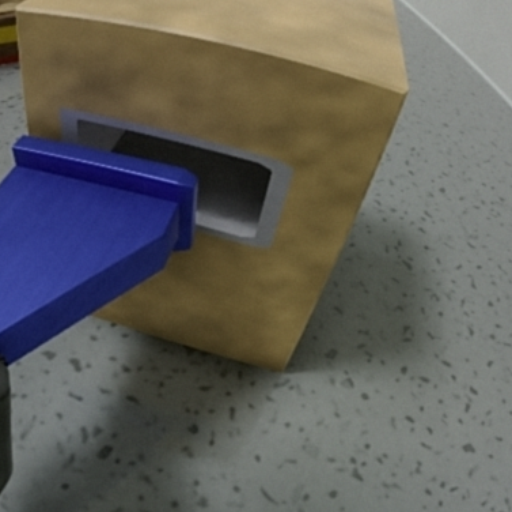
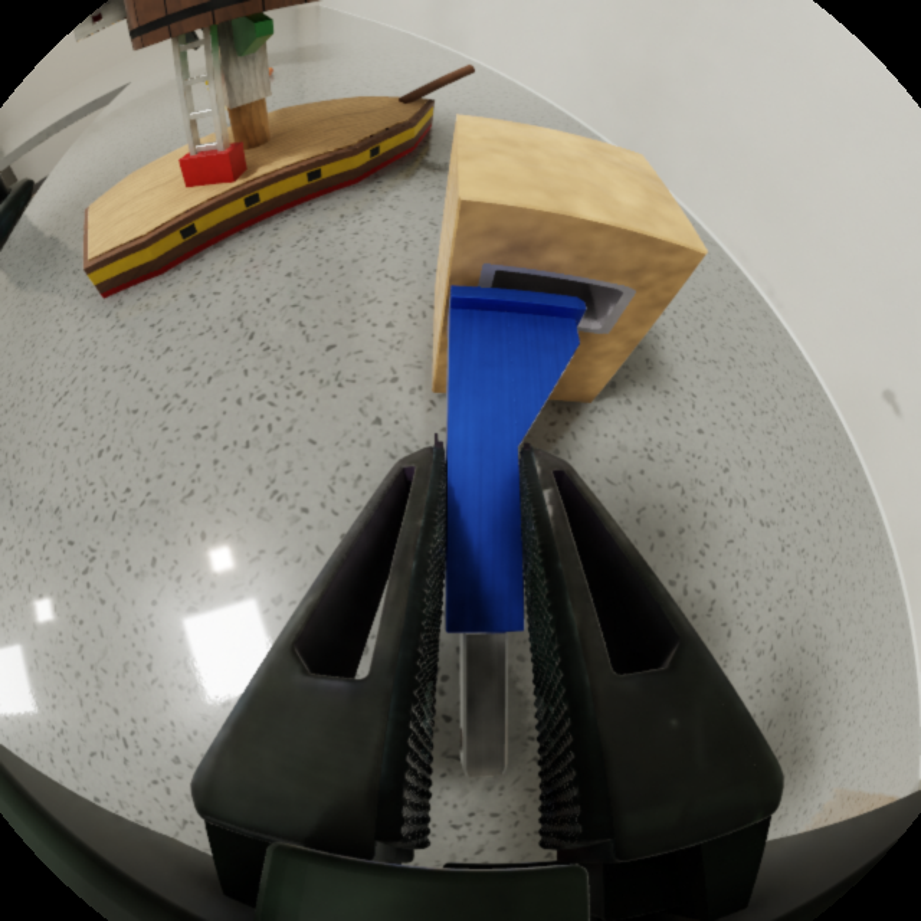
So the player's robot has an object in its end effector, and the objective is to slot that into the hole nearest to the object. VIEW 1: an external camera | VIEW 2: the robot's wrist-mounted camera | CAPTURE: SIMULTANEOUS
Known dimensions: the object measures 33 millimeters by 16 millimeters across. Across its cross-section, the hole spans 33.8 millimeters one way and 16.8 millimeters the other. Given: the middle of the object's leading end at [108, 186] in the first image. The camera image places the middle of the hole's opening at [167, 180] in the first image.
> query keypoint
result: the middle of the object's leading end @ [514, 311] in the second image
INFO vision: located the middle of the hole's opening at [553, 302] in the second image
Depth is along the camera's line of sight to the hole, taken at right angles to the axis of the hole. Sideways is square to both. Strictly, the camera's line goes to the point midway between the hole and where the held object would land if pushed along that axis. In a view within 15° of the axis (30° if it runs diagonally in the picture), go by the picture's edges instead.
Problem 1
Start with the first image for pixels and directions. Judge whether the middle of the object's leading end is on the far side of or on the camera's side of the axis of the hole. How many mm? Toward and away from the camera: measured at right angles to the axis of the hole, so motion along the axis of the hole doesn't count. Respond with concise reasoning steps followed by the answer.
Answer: The first image: leading end at [108, 186], hole at [167, 180]
The second image: leading end at [514, 311], hole at [553, 302]
Let g be the gap along the axis, d the offset away from the first image's camera, and s the offset to the right in the first image
s ≈ -8.2 mm
In the first image it looks 5.9 mm out along the axis: 0.67 g + 0.74 d + 0.05 s = 5.9
In the second image it looks -10.3 mm across the axis (right is positive): -0.75 d + 0.67 s = -10.3
Solving: g = 2.3 mm, d = 6.4 mm
So: far side, 6.4 mm
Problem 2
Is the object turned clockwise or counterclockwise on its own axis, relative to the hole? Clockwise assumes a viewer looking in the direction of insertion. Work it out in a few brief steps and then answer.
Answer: Across its leading end, its midline runs from [29, 168] to [197, 207]
Matched to the hole, that would run from [29, 165] to [197, 211]
So it's rolled about 3° counterclockwise
So: counterclockwise
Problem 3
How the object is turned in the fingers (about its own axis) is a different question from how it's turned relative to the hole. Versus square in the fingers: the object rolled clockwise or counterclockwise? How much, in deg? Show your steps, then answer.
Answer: Across its leading end, its midline runs from [29, 168] to [197, 207]
Square in the fingers, that would run from [31, 177] to [197, 198]
So it's rolled about 7° clockwise
So: clockwise, 7 degrees
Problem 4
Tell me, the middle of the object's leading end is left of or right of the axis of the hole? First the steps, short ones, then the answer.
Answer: Leading end at [108, 186], hole at [167, 180]
Gap along the axis ≈ 2.3 mm
Pushed straight in, it lands at [113, 178]
Its miss has a component of 46.8 px left
Scale that way ≈ 5.68 px/mm
Offset = 46.8 / 5.68 = 8.2 mm
So: left
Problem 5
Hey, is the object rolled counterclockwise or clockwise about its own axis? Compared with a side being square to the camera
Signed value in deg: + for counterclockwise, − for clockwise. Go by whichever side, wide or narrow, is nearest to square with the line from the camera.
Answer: 29
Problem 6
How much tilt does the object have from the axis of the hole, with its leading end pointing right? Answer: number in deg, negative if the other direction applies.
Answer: 0
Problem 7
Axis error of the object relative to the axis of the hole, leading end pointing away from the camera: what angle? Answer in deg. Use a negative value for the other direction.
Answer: -1
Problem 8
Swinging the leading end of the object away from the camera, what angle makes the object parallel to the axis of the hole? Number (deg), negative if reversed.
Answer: 1
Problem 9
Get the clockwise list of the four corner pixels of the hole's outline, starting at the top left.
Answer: [76, 118], [273, 166], [253, 240], [81, 193]
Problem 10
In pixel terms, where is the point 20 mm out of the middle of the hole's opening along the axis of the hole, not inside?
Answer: [123, 262]
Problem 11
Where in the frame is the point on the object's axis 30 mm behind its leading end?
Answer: [24, 321]
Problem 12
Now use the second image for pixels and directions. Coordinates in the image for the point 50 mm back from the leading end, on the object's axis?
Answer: [529, 507]
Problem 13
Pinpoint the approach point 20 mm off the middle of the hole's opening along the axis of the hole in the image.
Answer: [566, 364]
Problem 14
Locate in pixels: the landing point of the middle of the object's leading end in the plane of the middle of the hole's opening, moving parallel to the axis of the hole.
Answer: [513, 304]
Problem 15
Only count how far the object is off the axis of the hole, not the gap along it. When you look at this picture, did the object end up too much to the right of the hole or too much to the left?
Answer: left
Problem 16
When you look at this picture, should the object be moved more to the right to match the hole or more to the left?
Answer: right
